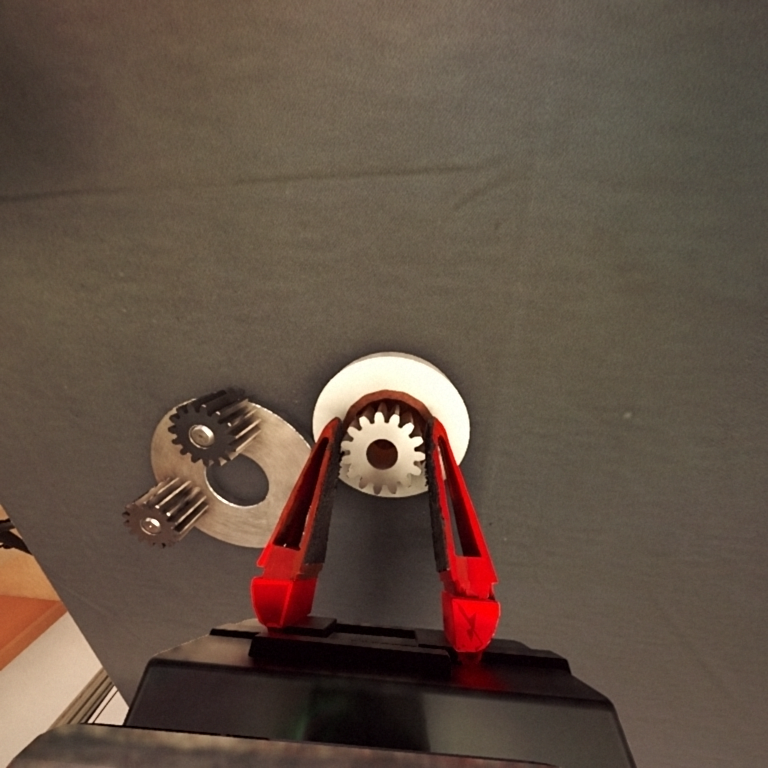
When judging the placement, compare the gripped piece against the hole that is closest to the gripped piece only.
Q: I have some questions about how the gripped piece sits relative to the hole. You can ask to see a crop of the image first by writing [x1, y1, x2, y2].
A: [310, 370, 450, 510]
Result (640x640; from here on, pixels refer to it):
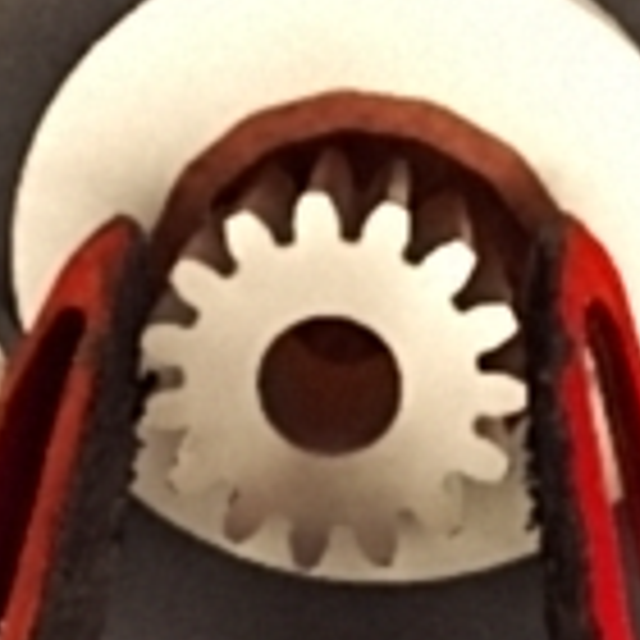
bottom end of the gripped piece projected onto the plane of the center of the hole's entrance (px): (347, 288)
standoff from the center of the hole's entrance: 5.0 mm
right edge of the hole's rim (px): (538, 320)
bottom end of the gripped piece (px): (344, 308)
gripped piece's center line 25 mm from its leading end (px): (329, 385)
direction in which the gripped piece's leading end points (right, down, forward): [0.07, -0.10, 0.99]
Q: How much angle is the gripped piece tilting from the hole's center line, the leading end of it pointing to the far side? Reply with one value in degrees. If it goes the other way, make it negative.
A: +11
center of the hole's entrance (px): (360, 295)
